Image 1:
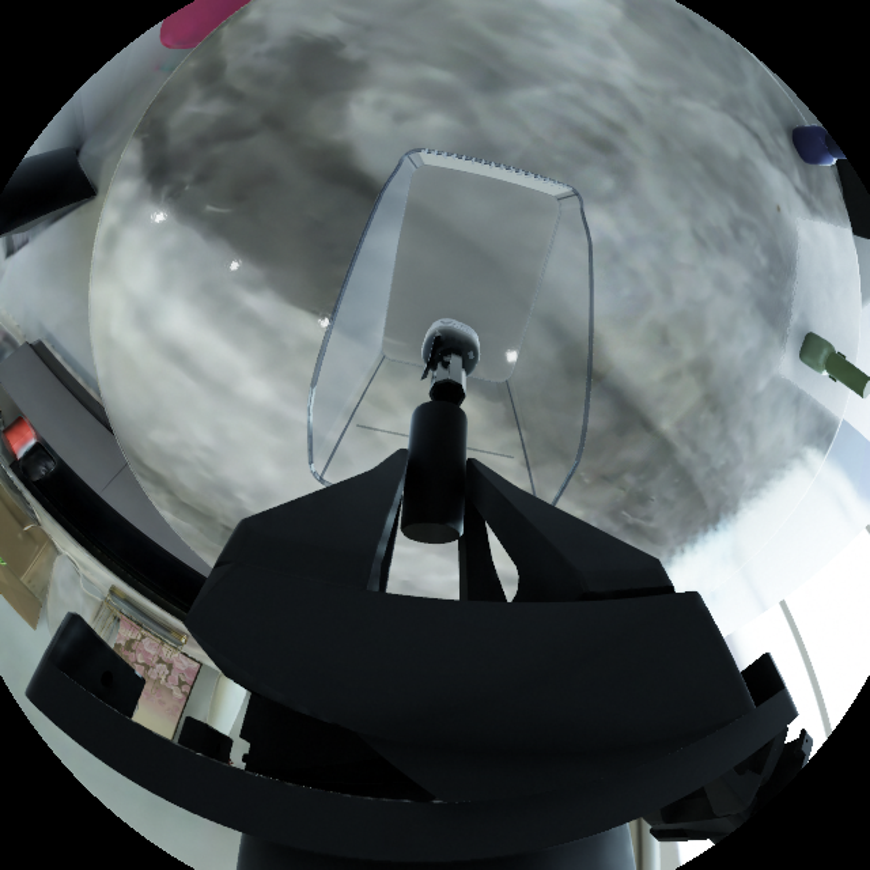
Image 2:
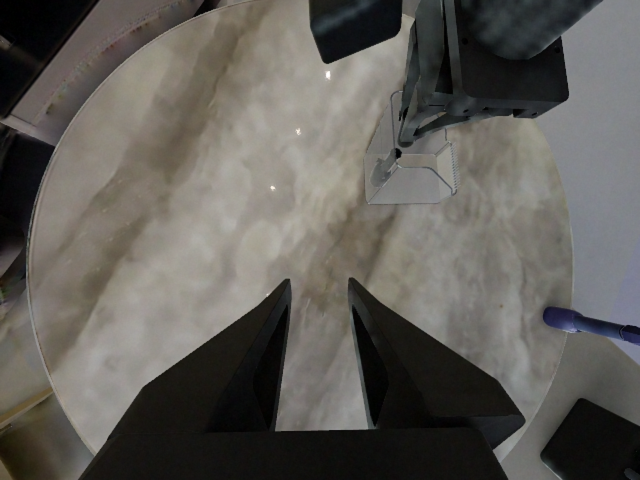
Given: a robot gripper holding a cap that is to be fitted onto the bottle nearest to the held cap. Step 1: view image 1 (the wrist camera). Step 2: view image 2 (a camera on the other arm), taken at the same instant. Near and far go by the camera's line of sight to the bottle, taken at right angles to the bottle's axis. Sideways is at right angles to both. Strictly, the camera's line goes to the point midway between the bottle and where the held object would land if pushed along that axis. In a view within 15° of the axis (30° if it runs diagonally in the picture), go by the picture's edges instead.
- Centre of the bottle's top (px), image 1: (447, 395)
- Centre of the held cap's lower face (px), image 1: (439, 419)
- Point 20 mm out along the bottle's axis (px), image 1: (445, 419)
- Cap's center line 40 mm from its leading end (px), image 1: (432, 522)
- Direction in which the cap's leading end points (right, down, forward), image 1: [0.06, -0.79, 0.61]
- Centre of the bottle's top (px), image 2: (395, 153)
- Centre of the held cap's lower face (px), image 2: (406, 139)
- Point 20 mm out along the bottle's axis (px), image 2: (402, 143)
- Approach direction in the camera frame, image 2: [-0.01, 0.12, 0.99]
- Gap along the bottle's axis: 24.6 mm
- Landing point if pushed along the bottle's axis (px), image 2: (397, 151)
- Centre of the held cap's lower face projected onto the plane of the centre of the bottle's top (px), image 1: (442, 389)
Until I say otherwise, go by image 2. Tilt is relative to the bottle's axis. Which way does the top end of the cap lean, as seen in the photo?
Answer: Left
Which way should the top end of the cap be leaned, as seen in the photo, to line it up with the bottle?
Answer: Right
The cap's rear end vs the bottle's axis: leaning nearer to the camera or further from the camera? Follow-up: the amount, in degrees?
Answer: Nearer, 14°
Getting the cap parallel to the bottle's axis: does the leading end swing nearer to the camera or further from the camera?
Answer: Nearer
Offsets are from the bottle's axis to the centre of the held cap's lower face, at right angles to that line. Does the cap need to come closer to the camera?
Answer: Yes.
